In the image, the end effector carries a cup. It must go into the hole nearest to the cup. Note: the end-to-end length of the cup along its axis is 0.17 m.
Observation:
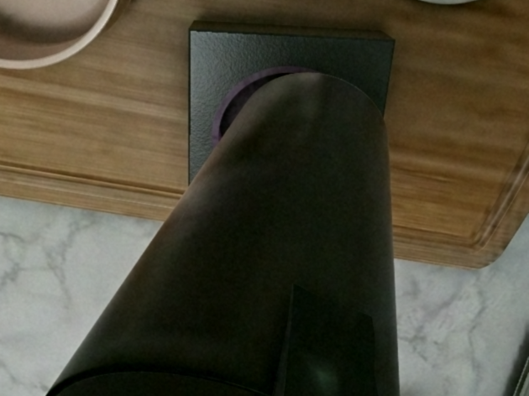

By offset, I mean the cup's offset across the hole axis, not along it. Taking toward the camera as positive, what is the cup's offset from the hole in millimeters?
8.9 mm
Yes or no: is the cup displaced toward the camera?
Yes
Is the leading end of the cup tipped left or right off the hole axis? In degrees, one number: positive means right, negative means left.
17
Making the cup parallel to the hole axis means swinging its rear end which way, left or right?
right
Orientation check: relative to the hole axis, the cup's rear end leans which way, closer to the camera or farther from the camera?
farther
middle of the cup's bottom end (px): (311, 138)
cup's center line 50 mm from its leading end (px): (294, 197)
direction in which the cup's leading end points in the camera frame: [0.22, -0.58, 0.79]
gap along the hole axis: 35.1 mm
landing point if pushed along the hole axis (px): (304, 117)
